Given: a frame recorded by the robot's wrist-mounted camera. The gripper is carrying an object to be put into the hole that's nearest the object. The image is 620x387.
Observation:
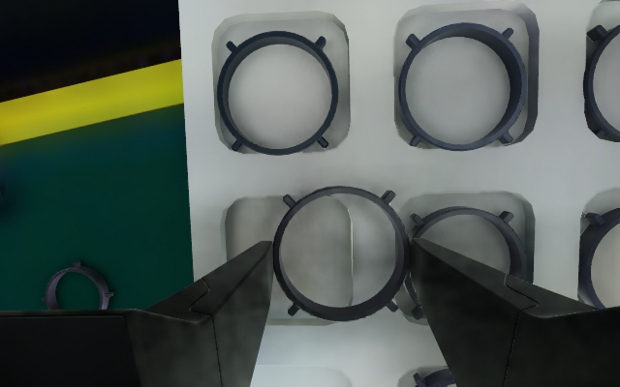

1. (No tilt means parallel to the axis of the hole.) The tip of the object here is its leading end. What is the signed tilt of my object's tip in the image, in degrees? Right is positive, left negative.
-3°
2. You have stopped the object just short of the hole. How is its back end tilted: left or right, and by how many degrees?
Right, 3°
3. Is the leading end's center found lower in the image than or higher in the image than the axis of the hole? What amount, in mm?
higher, 7.5 mm
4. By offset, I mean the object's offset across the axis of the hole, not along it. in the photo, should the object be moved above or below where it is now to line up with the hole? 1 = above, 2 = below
2
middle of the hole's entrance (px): [286, 261]
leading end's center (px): [339, 250]
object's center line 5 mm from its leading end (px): [340, 253]
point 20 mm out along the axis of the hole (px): [279, 277]
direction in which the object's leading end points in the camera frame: [0.00, -0.06, 1.00]
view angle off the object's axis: 15°
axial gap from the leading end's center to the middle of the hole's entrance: 11.5 mm
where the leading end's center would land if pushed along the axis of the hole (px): [338, 243]
